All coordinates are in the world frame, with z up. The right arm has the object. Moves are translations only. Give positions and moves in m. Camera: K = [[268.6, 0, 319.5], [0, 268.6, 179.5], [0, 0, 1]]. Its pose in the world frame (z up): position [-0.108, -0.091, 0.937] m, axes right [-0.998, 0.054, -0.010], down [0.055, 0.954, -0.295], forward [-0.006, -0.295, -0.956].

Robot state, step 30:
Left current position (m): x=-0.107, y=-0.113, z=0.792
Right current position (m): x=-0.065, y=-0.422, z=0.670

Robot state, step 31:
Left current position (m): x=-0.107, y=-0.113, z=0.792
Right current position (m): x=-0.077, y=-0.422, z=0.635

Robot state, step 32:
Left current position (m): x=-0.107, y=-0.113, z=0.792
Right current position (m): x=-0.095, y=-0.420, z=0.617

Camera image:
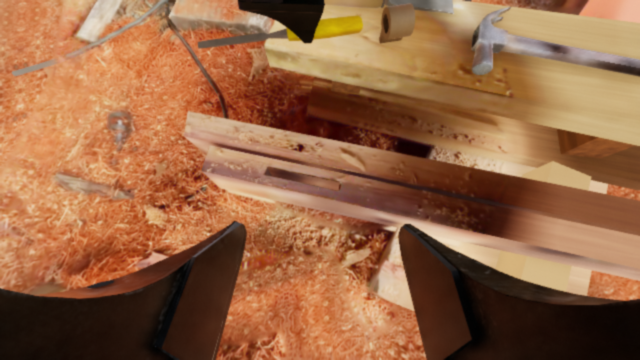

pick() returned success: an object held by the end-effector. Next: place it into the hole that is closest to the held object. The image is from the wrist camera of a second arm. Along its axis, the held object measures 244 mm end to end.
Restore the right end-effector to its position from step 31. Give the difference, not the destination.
x=0.018, y=-0.002, z=0.018
